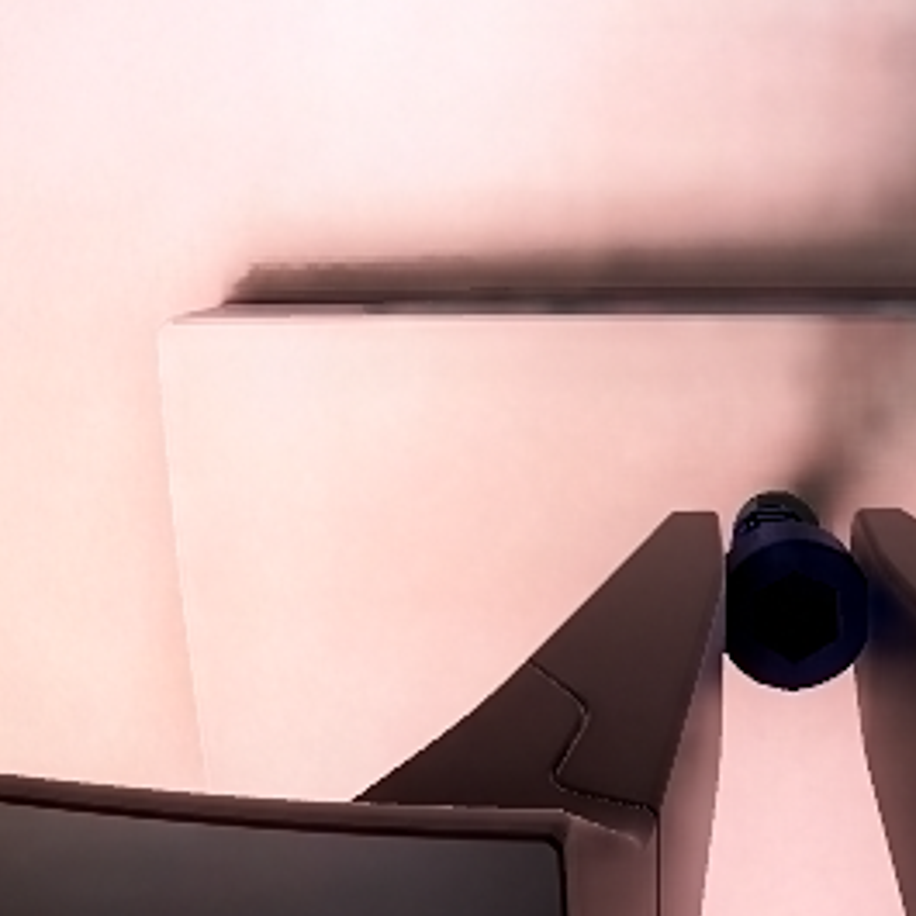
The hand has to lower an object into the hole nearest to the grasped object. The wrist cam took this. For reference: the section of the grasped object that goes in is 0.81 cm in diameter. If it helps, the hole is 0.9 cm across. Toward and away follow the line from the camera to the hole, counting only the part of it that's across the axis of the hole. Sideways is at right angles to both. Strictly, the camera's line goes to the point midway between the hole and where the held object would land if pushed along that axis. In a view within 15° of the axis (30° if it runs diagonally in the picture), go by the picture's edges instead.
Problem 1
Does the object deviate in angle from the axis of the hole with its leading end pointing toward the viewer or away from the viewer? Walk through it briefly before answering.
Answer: Leading end at (770, 544)
20 mm back along its center line: (786, 591)
If it were straight, that would be at (733, 608)
The difference has a component of 38.6 px toward the viewer
At about 10.85 px/mm, that's 38.6 / 10.85 = 3.6 mm
Its rear end leans asin(3.6 / 20) = 10° that way, so its leading end points away from the viewer
=> away
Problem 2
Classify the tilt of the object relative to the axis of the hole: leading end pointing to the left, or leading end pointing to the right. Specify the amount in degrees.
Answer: left, 9°
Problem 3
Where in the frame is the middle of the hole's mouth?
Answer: (776, 534)
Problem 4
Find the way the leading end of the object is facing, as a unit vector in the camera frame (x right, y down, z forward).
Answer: [0.06, -0.06, 1.00]
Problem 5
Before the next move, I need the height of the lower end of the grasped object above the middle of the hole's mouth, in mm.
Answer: 3.4 mm
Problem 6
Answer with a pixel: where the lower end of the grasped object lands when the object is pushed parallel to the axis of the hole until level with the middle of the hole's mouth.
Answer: (775, 534)
